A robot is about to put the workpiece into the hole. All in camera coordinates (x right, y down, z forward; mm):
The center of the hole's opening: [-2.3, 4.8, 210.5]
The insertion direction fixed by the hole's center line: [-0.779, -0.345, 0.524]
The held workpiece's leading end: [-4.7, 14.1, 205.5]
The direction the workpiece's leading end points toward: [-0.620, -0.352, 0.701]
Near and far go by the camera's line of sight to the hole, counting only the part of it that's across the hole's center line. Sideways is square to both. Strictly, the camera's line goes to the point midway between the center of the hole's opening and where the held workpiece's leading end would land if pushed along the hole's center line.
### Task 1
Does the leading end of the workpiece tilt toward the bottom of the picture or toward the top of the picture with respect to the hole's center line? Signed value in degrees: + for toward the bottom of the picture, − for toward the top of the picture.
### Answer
-5
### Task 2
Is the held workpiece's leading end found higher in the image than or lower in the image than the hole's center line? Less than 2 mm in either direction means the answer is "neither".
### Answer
Lower
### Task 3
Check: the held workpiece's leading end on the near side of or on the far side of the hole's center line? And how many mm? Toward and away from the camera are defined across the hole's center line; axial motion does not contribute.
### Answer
Near side, 2.9 mm
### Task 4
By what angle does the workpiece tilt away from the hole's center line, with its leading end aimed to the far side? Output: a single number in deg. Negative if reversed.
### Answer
13
